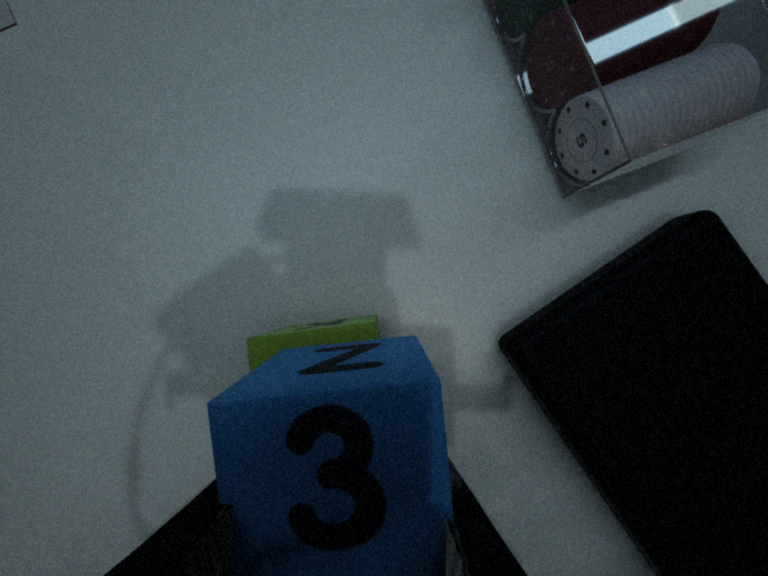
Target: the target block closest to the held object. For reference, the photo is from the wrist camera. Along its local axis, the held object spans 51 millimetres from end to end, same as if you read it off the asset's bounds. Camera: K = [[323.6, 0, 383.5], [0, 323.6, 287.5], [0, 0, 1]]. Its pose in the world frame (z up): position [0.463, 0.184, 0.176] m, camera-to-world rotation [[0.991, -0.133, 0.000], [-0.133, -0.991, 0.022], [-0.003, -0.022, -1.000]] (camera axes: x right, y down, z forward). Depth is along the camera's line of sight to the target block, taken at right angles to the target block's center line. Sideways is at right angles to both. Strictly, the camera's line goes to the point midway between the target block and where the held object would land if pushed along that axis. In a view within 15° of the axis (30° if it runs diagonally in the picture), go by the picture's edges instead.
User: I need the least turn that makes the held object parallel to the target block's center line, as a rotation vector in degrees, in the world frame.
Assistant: [-3, 0, 0]
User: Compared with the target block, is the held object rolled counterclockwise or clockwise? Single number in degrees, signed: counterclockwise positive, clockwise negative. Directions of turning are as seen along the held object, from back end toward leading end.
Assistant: -2
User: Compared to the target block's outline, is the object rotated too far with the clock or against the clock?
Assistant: with
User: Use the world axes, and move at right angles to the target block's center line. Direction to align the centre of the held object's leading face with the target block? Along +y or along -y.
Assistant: +y
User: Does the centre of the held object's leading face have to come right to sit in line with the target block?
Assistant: No
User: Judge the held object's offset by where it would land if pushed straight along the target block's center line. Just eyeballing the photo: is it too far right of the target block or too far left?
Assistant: It's too far right.
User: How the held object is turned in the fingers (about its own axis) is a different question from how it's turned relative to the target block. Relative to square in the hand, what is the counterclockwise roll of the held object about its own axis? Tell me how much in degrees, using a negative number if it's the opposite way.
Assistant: 9
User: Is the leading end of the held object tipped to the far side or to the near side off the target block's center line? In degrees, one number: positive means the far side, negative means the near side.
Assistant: -3
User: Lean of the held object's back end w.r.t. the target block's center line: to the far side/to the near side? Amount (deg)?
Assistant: Far side, 3°
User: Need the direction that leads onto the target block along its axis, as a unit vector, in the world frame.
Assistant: [0.00, 0.00, -1.00]
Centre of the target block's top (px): (317,393)
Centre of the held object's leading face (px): (356,408)
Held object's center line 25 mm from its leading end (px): (348,444)
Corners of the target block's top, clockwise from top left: (244,338), (374,320), (391,449), (260,466)
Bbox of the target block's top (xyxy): [244, 320, 391, 466]
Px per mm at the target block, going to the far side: 2.6
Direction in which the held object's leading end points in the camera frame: [0.00, -0.04, 1.00]
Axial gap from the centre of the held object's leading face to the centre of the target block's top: 6.2 mm
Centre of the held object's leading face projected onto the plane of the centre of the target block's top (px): (357,403)
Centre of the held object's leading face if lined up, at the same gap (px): (314,398)
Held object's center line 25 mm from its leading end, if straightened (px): (348,439)
